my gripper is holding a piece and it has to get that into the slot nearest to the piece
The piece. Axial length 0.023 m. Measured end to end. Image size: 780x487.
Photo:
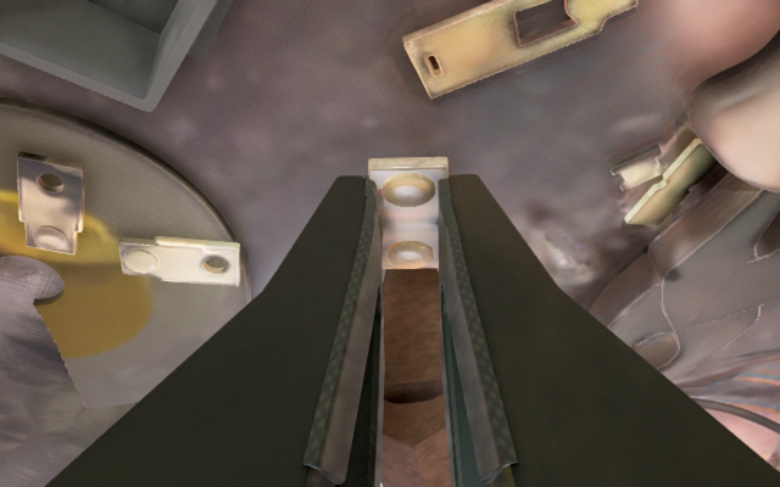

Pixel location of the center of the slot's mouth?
[412, 392]
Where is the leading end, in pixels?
[410, 267]
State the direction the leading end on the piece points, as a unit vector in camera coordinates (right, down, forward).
[0.03, 0.55, 0.84]
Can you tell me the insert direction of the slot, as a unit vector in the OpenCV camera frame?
[0.19, 0.69, 0.70]
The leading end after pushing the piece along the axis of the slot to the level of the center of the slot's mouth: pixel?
[436, 369]
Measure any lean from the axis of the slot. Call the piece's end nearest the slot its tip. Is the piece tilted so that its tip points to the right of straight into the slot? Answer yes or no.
no
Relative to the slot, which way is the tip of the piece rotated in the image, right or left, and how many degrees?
Left, 6 degrees
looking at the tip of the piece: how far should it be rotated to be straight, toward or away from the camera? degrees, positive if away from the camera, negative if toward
-13°
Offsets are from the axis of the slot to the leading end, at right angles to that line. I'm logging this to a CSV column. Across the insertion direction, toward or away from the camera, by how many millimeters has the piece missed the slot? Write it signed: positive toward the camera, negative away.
-3.1
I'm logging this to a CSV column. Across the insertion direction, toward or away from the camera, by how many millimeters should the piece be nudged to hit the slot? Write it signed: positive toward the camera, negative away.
3.1
